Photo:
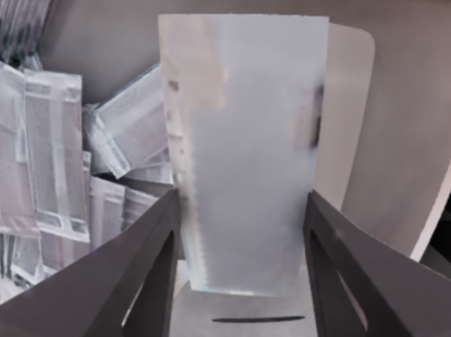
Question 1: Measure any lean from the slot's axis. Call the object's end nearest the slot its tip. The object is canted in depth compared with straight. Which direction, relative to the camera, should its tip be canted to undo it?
Away from the camera
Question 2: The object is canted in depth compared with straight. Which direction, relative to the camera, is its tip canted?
Toward the camera
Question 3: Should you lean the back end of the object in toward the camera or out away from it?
toward
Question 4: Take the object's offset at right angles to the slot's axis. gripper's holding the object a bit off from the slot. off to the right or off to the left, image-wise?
to the left
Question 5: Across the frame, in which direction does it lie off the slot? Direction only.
left
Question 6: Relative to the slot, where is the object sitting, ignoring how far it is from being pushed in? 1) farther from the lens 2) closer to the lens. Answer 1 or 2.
1
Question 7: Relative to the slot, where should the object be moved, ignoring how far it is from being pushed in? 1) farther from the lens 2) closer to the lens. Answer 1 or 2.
2
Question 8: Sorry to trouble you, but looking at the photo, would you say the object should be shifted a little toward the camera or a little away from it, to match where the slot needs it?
toward
